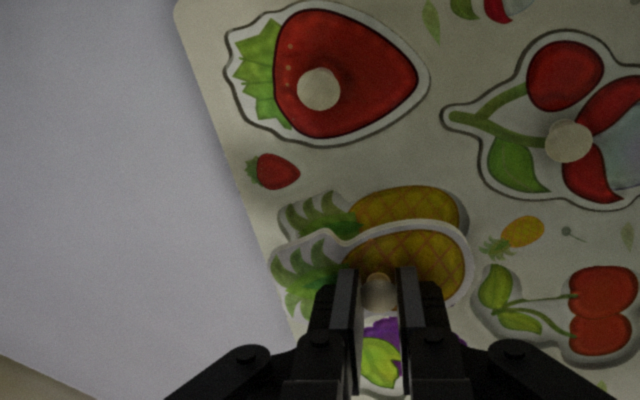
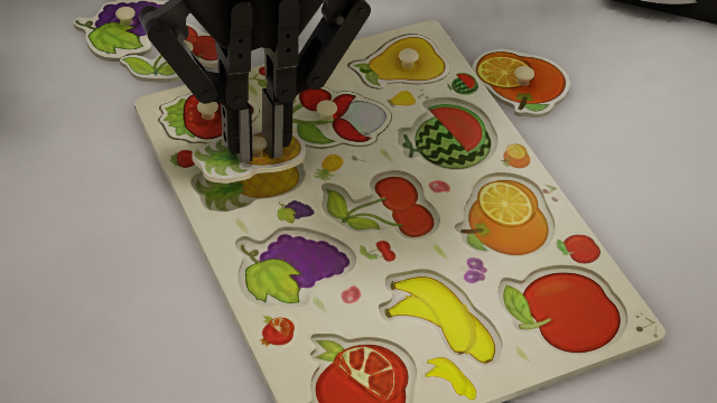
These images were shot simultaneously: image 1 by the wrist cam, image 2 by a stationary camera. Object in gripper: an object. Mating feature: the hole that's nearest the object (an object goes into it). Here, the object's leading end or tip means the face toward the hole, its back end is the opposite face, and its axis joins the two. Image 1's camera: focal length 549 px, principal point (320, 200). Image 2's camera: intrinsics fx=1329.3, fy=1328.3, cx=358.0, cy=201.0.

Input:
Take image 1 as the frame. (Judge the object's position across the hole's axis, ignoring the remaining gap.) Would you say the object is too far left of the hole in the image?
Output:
No

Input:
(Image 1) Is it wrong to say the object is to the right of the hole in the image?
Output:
No

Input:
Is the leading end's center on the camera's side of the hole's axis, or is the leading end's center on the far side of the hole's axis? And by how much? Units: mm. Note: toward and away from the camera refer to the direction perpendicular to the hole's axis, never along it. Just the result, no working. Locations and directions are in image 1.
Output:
0 mm

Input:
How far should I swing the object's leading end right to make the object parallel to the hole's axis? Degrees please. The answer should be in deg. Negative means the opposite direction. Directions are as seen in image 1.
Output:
4

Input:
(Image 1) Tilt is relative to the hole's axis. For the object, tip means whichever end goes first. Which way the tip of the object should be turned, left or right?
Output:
It should be turned to the right.

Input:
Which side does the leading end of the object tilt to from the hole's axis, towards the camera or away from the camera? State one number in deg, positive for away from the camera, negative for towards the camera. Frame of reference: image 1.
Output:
8

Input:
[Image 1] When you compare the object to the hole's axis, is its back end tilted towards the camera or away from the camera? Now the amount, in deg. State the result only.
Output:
towards, 8°
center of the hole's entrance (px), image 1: (372, 232)
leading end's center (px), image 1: (370, 269)
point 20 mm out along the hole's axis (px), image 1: (368, 269)
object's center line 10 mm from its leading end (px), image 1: (370, 287)
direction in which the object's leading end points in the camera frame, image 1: [0.09, -0.46, 0.88]
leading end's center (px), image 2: (250, 156)
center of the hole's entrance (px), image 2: (250, 180)
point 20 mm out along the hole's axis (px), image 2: (249, 157)
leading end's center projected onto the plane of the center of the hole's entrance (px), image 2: (251, 180)
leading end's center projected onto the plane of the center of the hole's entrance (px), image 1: (375, 232)
